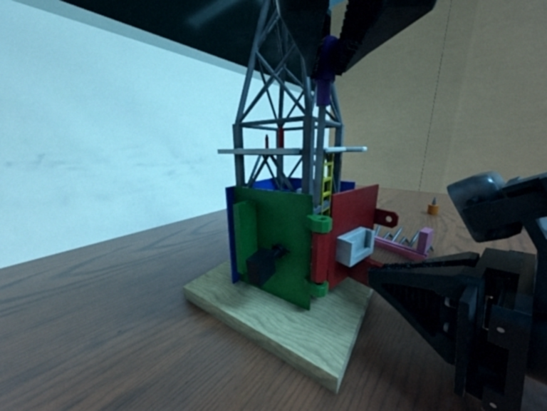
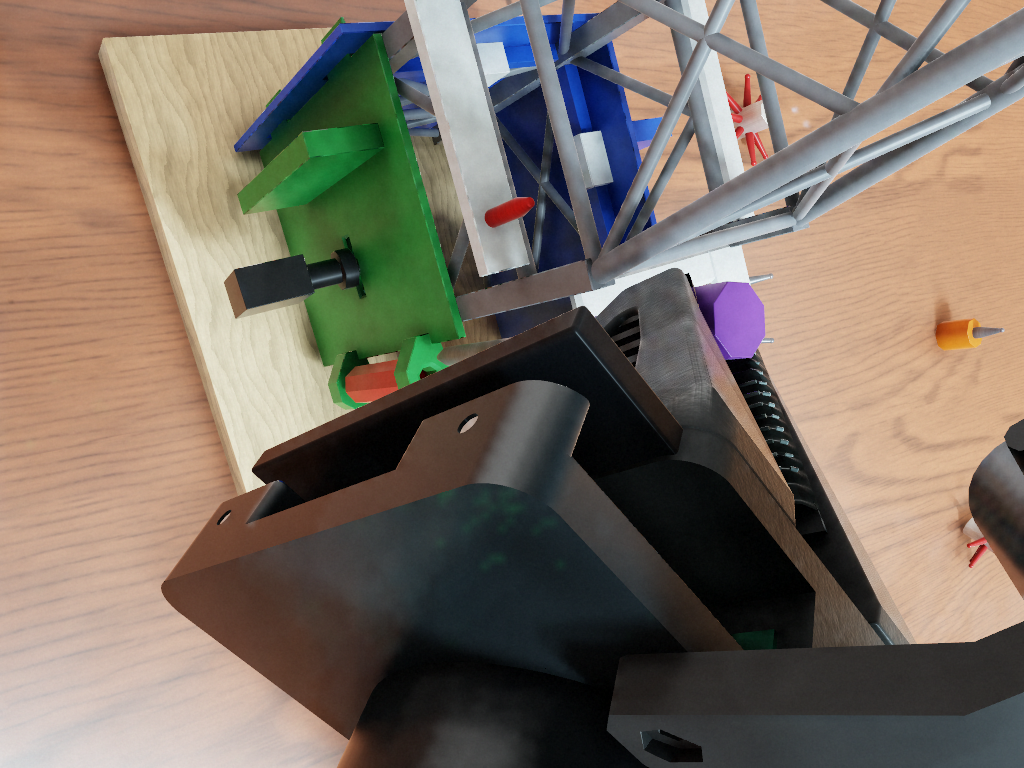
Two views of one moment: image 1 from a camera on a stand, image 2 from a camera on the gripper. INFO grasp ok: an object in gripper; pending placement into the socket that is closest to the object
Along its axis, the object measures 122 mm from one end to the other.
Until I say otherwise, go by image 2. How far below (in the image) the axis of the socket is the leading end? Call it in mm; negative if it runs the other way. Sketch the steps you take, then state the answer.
Leading end at (439, 357), socket at (430, 376)
Gap along the axis ≈ 7.8 mm
Pushed straight in, it lands at (428, 359)
Its miss has a component of 17.5 px toward the top of the picture
Scale that way ≈ 3.03 px/mm
Offset = 17.5 / 3.03 = 5.8 mm
Answer: -5.8
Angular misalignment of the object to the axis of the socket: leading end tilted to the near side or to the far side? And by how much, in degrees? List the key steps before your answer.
If it were straight, the object would be seen about 29° from end-on
It's seen about 29° from end-on
Its back end leans 29 - 29 = 0°
Answer: 0°
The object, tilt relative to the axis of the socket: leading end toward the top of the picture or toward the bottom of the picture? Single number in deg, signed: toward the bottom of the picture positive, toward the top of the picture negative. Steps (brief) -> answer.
Leading end at (439, 357)
50 mm back along its center line: (529, 346)
If it were straight, that would be at (527, 342)
The difference has a component of 3.9 px toward the bottom of the picture
At about 3.71 px/mm, that's 3.9 / 3.71 = 1.1 mm
Its back end leans asin(1.1 / 50) = 1° that way, so its leading end points toward the top of the picture
Answer: -1
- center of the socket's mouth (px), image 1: (321, 218)
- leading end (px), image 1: (315, 208)
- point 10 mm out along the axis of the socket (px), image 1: (321, 206)
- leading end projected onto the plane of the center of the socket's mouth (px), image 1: (315, 216)
